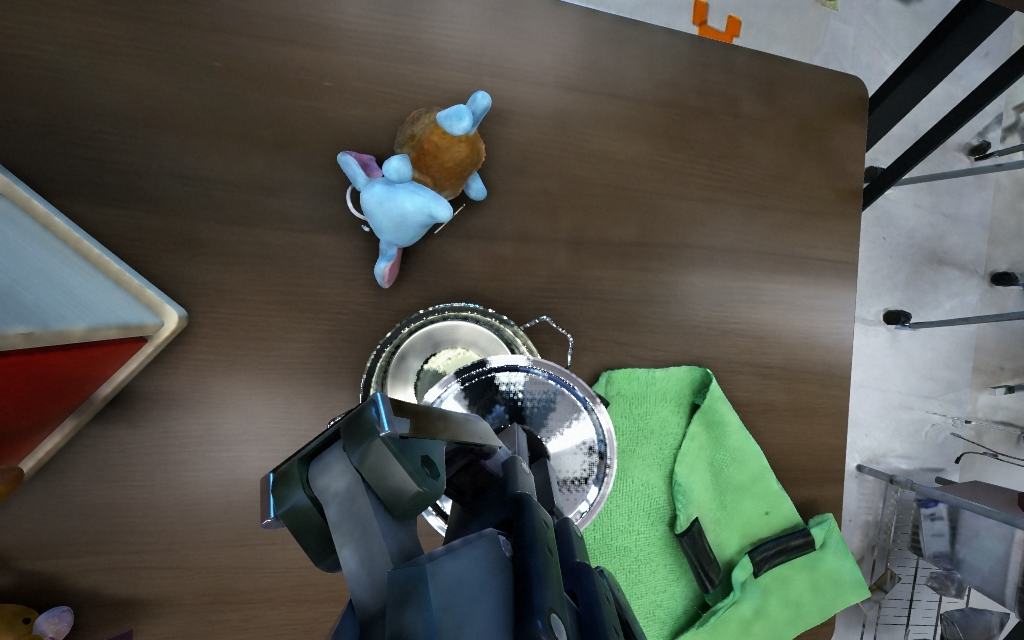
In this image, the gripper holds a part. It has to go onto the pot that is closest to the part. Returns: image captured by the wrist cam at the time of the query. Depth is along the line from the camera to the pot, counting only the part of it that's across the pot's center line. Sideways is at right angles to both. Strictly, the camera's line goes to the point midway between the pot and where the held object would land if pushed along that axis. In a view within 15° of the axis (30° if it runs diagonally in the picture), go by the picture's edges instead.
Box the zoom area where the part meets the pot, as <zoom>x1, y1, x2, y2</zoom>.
<zoom>270, 150, 760, 640</zoom>
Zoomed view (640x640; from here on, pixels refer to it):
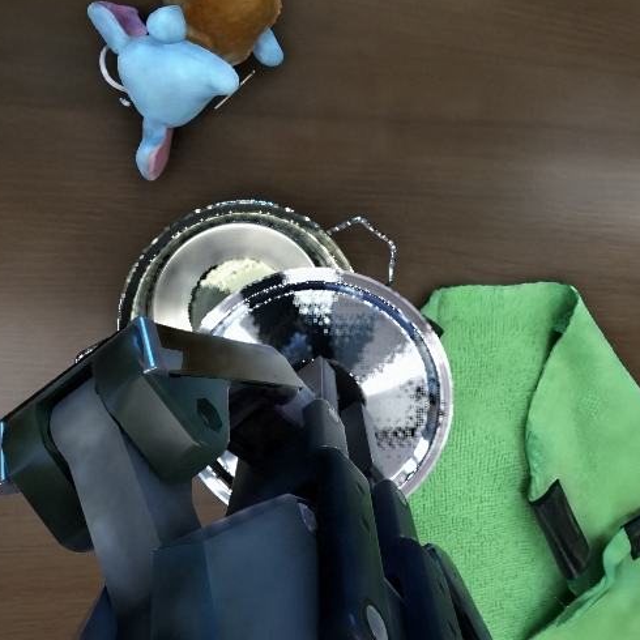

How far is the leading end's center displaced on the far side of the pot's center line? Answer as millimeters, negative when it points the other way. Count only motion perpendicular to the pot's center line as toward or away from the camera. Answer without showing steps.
30

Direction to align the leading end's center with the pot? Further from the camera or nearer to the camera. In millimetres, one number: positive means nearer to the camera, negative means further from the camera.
30

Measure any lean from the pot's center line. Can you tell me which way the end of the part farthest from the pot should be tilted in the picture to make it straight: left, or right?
Right

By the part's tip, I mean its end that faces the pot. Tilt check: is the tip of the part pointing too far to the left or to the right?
right

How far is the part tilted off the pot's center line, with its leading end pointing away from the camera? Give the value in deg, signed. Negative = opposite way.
0
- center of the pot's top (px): x=246, y=322
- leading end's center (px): x=314, y=401
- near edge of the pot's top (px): x=190, y=211
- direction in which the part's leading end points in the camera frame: [-0.02, -0.12, 0.99]
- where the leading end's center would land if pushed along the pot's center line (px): x=298, y=373
